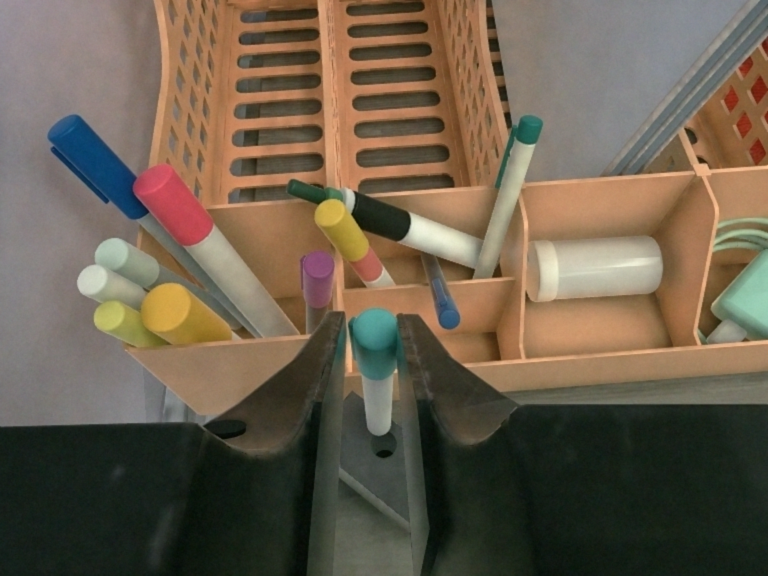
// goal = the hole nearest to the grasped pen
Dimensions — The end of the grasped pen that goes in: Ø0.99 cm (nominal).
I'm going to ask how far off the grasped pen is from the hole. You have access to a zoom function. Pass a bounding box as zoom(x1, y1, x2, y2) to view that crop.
zoom(320, 370, 430, 480)
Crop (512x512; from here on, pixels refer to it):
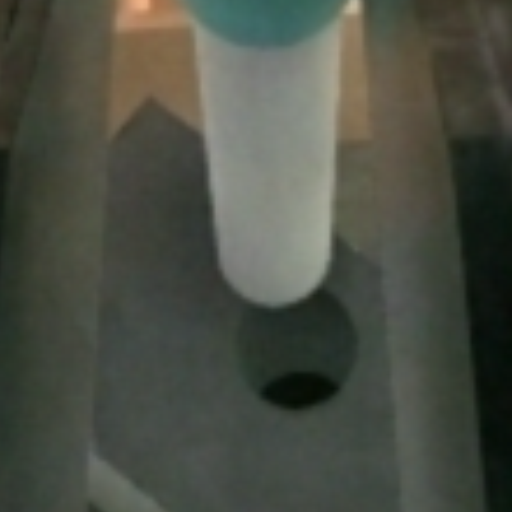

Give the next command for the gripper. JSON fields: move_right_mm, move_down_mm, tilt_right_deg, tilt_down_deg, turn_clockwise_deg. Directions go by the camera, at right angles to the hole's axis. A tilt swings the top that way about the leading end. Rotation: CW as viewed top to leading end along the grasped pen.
{"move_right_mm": 1.9, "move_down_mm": 7.7, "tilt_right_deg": -1, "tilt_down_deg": -2, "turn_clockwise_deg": 0}
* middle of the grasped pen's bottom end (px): (274, 252)
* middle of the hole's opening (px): (295, 344)
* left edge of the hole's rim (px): (232, 344)
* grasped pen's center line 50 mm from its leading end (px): (269, 97)
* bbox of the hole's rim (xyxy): [232, 281, 358, 409]
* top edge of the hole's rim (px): (295, 281)
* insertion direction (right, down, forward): [0.02, 0.47, 0.88]

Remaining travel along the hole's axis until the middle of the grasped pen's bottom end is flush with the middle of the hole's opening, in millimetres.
Unclear from nearly end-on: about 0 to 8 mm. A side view would help.
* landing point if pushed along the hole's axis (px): (274, 258)
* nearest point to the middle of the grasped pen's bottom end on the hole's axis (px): (294, 338)
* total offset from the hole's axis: 7.9 mm
